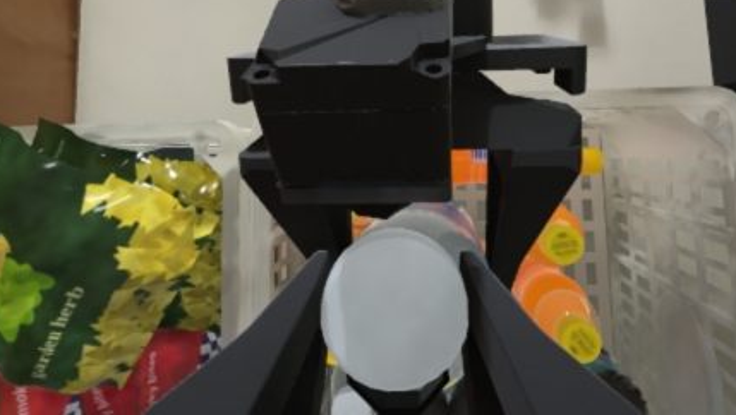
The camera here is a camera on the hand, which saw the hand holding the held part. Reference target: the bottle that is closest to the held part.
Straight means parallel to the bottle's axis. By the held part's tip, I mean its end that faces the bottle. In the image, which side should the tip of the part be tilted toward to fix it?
Right
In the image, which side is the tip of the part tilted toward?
Left
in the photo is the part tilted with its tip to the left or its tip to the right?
left
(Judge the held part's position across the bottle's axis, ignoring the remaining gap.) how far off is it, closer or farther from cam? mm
closer, 14.6 mm
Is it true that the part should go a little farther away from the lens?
Yes
